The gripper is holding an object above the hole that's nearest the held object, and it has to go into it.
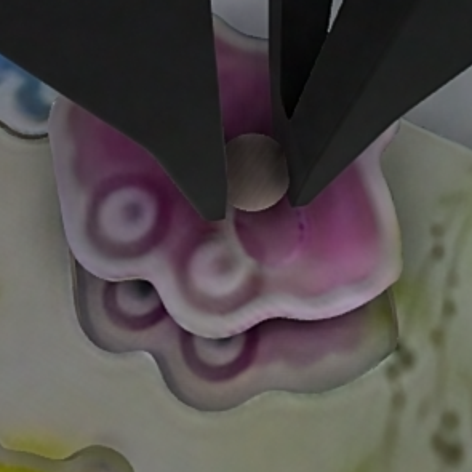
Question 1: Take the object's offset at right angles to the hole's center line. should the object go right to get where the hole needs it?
no
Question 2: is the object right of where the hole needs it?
yes
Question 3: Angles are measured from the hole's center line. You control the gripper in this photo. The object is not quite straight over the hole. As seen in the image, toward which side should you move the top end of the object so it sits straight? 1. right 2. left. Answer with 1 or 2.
2
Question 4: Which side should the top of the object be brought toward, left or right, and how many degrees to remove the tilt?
Left, 2.4°
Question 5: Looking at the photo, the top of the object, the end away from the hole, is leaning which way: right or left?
right
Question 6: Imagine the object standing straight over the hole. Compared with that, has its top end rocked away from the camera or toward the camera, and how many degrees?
Toward the camera, 14.2 degrees.
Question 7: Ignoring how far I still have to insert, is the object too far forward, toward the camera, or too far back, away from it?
It's too far back.
